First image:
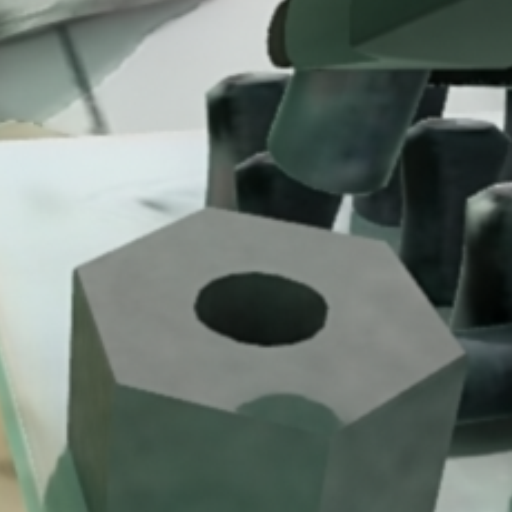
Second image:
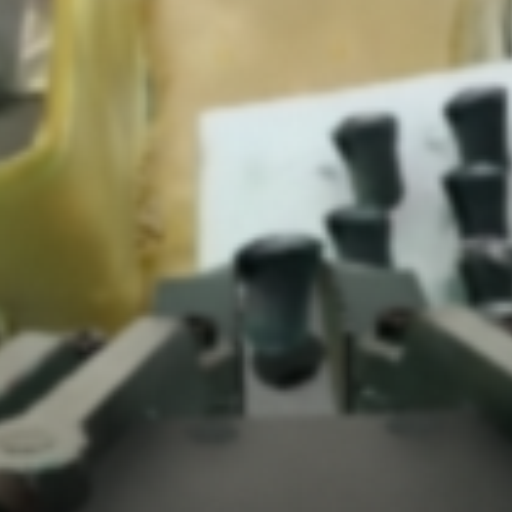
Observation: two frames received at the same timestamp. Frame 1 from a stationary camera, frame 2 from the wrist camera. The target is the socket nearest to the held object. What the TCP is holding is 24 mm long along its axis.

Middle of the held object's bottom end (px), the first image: (324, 166)
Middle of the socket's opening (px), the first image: (260, 307)
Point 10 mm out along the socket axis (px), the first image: (270, 226)
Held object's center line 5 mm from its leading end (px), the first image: (342, 118)
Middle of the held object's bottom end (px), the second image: (276, 328)
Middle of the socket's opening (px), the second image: (288, 357)
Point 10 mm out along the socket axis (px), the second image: (277, 329)
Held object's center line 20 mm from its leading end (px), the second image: (278, 260)
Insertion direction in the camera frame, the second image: [0.21, 0.72, 0.66]
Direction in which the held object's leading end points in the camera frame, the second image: [0.00, 0.74, 0.68]
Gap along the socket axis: 20.6 mm
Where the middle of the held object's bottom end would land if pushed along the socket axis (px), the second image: (299, 388)
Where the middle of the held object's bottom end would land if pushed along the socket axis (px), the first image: (298, 345)
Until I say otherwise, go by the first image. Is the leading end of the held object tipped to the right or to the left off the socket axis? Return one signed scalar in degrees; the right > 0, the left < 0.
-12
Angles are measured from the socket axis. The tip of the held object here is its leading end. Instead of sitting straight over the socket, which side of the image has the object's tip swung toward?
Left
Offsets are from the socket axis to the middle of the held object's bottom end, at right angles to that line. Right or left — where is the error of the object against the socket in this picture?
Right
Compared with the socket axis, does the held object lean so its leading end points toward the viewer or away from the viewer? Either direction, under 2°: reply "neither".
Toward
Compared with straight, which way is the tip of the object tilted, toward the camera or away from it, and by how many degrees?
Toward the camera, 5°
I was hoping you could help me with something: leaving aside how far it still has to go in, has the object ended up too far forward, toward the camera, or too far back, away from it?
forward
